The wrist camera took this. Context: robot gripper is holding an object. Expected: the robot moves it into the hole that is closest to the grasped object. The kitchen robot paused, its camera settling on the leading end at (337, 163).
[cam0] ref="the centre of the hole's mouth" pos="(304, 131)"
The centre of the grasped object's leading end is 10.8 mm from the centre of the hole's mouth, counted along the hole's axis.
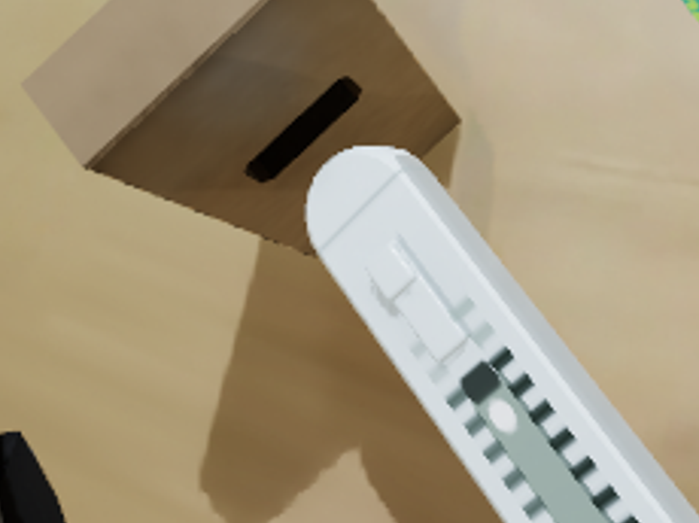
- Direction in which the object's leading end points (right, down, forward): [-0.57, -0.73, 0.37]
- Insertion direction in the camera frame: [-0.63, -0.69, 0.35]
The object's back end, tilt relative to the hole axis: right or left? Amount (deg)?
5° left
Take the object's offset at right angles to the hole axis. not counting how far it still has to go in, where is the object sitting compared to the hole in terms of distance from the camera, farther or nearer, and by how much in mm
nearer, 4.9 mm
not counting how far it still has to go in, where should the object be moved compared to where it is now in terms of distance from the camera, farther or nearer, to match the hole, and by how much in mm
farther, 4.9 mm
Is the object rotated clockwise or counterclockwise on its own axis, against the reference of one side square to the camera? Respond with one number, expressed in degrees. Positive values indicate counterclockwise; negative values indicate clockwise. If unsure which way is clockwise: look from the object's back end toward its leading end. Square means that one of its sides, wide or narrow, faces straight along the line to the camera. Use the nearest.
24
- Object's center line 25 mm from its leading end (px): (420, 277)
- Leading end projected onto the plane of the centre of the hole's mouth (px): (299, 120)
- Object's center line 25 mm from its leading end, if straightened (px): (430, 269)
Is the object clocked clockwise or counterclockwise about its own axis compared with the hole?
Counterclockwise
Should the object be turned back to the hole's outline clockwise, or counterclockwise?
clockwise
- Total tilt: 5°
